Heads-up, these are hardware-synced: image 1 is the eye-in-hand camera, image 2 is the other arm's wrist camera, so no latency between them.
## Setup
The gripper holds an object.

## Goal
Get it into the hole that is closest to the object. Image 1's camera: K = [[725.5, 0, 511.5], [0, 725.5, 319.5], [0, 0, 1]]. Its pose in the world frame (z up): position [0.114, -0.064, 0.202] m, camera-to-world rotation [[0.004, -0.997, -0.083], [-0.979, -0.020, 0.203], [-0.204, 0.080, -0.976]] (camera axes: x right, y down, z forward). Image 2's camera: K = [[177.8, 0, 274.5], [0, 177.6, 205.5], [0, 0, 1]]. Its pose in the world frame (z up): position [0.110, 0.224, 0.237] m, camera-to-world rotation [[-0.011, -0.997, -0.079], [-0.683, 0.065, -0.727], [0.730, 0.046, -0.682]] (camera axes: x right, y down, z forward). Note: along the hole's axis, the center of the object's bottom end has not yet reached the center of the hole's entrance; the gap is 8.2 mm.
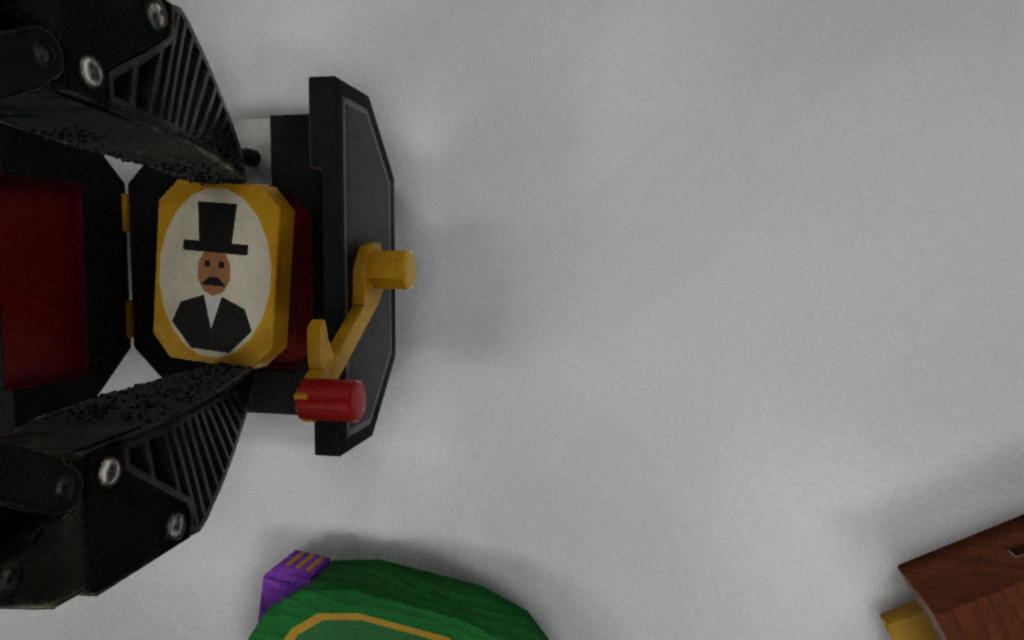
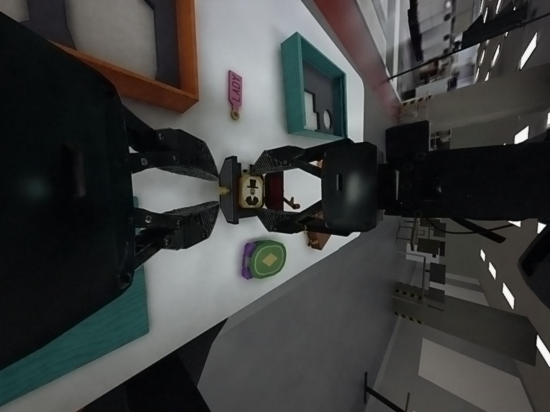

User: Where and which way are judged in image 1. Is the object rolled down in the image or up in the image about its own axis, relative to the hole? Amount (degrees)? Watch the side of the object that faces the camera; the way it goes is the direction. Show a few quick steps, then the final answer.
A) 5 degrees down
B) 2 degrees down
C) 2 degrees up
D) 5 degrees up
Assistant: Across its leading end, its midline runs from (226, 360) to (235, 184)
Matched to the hole, that would run from (232, 360) to (229, 184)
So it's rolled about 5° down in the image
Final answer: A
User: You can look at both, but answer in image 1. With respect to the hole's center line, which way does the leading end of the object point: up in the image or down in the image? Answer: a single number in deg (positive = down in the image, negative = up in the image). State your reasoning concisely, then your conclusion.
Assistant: Leading end at (231, 273)
10 mm back along its center line: (206, 273)
If it were straight, that would be at (208, 274)
The difference has a component of 0.8 px up in the image
At about 3.87 px/mm, that's 0.8 / 3.87 = 0.2 mm
Its rear end leans asin(0.2 / 10) = 1° that way, so its leading end points down in the image
Final answer: 1
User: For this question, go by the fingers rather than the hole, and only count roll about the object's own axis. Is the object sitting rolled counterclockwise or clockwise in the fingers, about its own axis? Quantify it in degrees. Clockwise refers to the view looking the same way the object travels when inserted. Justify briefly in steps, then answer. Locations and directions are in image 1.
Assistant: Across its leading end, its midline runs from (226, 360) to (235, 184)
Square in the fingers, that would run from (234, 360) to (228, 184)
So it's rolled about 6° clockwise
Final answer: clockwise, 6 degrees
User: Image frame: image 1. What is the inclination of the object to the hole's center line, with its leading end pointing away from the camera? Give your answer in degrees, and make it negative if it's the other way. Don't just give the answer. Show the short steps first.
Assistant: If it were straight, the object would be seen about 33° from end-on
It's seen about 37° from end-on
Its rear end leans 37 - 33 = 4° away from the camera, so its leading end points towards the camera
Final answer: -4
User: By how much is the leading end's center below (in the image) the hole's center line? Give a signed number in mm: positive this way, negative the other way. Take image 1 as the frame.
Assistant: -2.4
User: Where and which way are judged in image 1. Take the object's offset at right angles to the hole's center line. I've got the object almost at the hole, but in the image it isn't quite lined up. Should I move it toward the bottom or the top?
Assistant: bottom
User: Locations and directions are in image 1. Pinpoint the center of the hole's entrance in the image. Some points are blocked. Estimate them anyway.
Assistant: (246, 281)
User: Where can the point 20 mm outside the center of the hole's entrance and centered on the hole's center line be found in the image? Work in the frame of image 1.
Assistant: (203, 283)
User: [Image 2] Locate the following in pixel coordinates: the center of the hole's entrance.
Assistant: (246, 193)
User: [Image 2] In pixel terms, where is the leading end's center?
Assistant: (249, 191)
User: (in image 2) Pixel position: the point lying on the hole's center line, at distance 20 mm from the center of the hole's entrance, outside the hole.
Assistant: (254, 193)
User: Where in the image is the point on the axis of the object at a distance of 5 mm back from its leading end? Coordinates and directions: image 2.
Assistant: (251, 191)
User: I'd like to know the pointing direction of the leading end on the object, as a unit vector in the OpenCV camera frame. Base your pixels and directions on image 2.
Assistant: [-0.67, -0.03, 0.74]
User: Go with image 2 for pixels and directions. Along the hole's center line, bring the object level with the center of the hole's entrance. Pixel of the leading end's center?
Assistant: (246, 191)
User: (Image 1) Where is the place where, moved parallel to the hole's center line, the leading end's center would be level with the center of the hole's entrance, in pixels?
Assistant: (247, 272)
